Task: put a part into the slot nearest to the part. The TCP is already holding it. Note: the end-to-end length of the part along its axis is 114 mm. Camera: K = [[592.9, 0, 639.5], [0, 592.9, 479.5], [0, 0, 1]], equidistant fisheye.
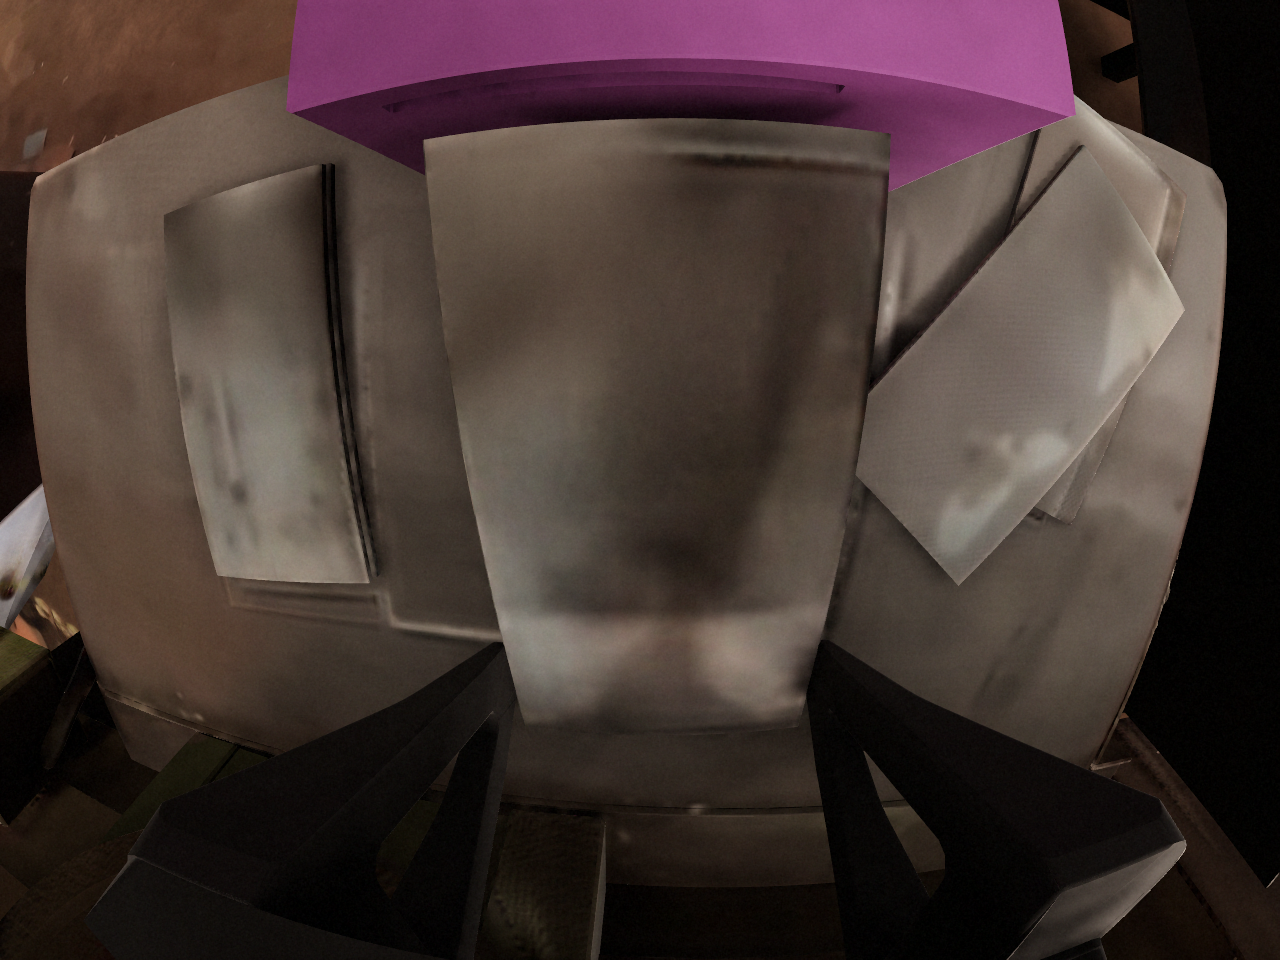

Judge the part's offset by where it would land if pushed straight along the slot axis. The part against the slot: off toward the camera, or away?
toward the camera

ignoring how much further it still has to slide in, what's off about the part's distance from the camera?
it's too close

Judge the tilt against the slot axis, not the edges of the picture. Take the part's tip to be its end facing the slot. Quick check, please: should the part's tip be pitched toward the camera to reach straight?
No

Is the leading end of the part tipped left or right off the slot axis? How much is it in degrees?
left, 1 degree

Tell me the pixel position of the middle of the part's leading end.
[656, 119]

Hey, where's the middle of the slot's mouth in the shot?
[606, 79]

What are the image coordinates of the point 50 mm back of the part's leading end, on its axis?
[661, 471]

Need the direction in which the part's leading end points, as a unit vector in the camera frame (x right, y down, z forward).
[-0.02, -0.86, -0.50]

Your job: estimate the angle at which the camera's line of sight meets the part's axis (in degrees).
85 degrees

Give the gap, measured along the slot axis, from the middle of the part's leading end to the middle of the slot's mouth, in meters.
0.0063 m

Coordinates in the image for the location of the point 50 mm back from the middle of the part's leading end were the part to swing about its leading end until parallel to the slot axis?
[661, 504]

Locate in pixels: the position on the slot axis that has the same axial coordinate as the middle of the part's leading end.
[607, 123]

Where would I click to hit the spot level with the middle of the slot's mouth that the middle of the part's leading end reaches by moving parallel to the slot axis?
[655, 75]
